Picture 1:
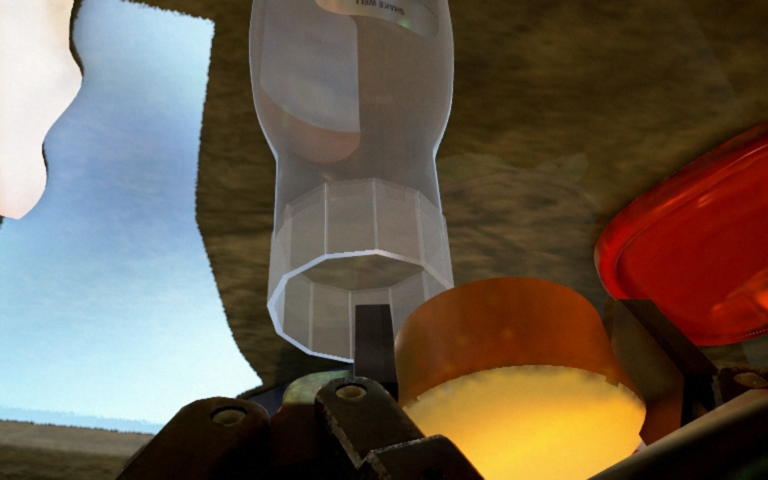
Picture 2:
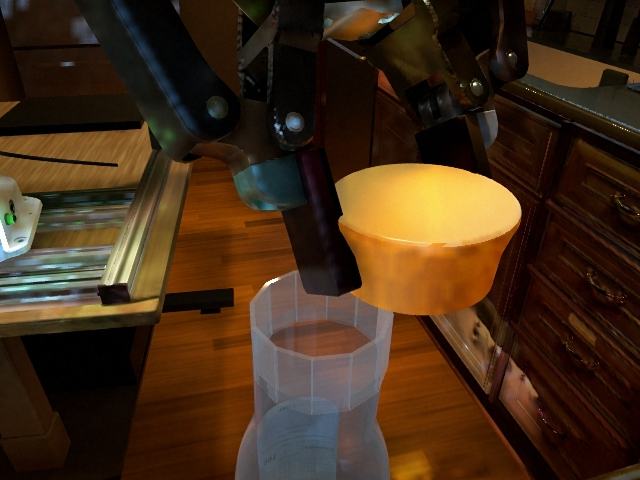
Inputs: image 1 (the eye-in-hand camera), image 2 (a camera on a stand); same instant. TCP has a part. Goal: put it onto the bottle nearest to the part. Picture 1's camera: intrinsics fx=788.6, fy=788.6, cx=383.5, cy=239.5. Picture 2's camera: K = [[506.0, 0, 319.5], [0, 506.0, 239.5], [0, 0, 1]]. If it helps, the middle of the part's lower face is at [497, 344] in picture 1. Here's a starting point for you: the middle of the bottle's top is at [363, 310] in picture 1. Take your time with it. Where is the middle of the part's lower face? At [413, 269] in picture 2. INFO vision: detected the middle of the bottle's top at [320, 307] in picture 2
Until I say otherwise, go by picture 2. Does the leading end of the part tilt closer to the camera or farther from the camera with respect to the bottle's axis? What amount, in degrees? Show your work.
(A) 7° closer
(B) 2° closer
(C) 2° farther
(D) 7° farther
If it were straight, the part would be seen about 56° from end-on
It's seen about 58° from end-on
Its tail end leans 58 - 56 = 2° farther from the camera, so its leading end points closer to the camera
Answer: B

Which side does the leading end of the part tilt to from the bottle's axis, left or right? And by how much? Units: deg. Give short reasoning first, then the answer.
Leading end at [413, 269]
20 mm back along its center line: [418, 208]
If it were straight, that would be at [420, 209]
The difference has a component of 2.8 px left
At about 3.66 px/mm, that's 2.8 / 3.66 = 0.8 mm
Its tail end leans asin(0.8 / 20) = 2° that way, so its leading end points right
Answer: Right, 2°

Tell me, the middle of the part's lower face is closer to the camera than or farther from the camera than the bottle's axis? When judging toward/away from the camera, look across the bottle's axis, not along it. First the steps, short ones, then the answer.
Picture 2: leading end at [413, 269], bottle at [320, 307]
Picture 1: leading end at [497, 344], bottle at [363, 310]
Let g be the gap along the axis, d the offset away from picture 2's camera, and s the offset to the right in picture 2
s ≈ 25.9 mm
In picture 2 it looks 11.8 mm out along the axis: 0.78 g + 0.63 d - 0.07 s = 11.8
In picture 1 it looks 8.5 mm out along the axis: 0.81 g - 0.45 d + 0.38 s = 8.5
Solving: g = 6.1 mm, d = 14.0 mm
Answer: Farther
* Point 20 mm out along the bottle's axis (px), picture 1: [365, 391]
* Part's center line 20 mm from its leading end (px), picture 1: [511, 426]
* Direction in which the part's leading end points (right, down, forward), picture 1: [-0.03, -0.72, 0.70]
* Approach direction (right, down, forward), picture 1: [-0.04, -0.75, 0.66]
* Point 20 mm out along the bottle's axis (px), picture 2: [321, 248]
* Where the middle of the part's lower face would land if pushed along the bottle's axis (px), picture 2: [411, 286]
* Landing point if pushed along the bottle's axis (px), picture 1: [493, 321]
